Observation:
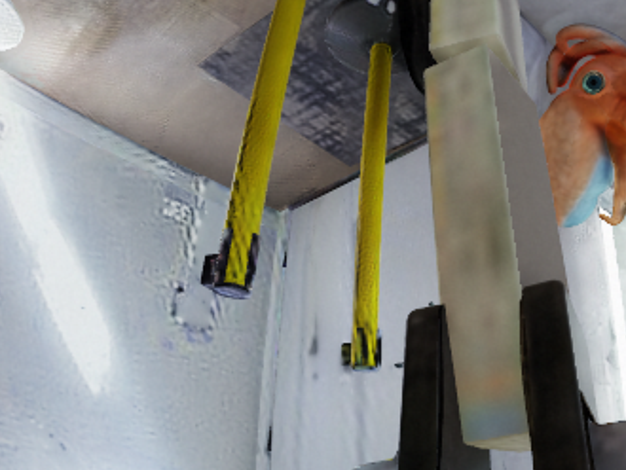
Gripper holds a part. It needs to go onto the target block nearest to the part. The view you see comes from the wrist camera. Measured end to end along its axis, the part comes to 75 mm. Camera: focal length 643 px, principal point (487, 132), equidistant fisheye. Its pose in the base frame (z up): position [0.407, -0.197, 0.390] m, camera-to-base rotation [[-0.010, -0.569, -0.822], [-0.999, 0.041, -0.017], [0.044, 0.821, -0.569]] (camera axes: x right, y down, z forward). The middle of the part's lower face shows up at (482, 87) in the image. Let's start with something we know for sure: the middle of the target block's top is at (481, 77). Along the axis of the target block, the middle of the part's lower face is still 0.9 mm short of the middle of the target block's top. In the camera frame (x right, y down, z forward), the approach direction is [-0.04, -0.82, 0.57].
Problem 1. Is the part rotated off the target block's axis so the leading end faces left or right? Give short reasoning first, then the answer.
Leading end at (482, 87)
50 mm back along its center line: (507, 306)
If it were straight, that would be at (493, 306)
The difference has a component of 14.7 px right
At about 5.6 px/mm, that's 14.7 / 5.6 = 2.6 mm
Its back end leans asin(2.6 / 50) = 3° that way, so its leading end points left
So: Left
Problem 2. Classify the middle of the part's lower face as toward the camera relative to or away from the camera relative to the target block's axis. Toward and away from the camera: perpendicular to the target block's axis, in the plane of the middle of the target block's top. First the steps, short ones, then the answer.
Leading end at (482, 87), target block at (481, 77)
Gap along the axis ≈ 0.9 mm
Pushed straight on, it lands at (482, 83)
Its miss has a component of 6.0 px away from the camera
Scale that way ≈ 2.9 px/mm
Offset = 6.0 / 2.9 = 2.1 mm
So: Away
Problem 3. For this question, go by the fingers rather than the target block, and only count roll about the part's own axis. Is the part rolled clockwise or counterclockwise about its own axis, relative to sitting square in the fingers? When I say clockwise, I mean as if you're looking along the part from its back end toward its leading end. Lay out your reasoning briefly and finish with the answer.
Across its leading end, its midline runs from (452, 99) to (512, 74)
Square in the fingers, that would run from (449, 95) to (515, 78)
So it's rolled about 11° counterclockwise
So: Counterclockwise
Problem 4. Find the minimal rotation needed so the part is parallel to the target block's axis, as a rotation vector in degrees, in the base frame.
[-3, 0, 0]
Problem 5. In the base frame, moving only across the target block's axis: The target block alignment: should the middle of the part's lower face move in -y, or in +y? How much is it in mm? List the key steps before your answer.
Move right ≈ 0.0 mm, along [0.01, -1.00, 0.00]
Move away from the camera ≈ -2.1 mm, along [-1.00, -0.01, 0.00]
y: 0.0 × -1.0 + -2.1 × -0.01 = 0.0 mm
So: 0.0 mm
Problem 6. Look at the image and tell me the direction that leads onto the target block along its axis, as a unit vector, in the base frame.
[0.00, 0.00, -1.00]
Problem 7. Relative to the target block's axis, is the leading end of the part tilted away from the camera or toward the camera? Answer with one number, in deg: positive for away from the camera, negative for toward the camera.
0
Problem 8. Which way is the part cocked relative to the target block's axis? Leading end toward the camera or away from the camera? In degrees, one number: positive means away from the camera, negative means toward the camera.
0
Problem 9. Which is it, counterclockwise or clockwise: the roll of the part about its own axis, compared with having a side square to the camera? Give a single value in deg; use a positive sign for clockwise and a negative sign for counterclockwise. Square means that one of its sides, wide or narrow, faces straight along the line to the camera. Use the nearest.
-24
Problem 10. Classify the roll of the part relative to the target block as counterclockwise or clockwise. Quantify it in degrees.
Counterclockwise, 10 degrees
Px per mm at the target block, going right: 4.6
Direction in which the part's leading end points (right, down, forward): [-0.10, -0.82, 0.57]
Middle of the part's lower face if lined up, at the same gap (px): (481, 81)
